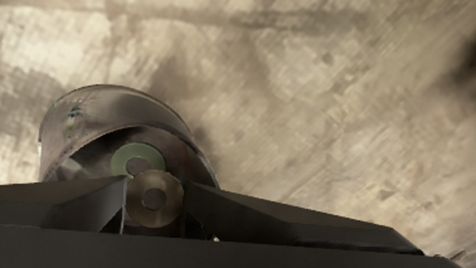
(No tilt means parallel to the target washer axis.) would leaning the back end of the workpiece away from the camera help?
yes

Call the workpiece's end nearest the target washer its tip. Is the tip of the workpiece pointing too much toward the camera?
No

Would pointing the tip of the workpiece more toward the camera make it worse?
No

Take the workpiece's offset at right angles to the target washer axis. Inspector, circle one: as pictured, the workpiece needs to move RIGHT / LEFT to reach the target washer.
Left

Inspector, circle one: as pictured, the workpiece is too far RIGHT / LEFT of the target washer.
Right

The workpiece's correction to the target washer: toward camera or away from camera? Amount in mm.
Away from camera, 2.5 mm.

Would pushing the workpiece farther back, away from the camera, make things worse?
No
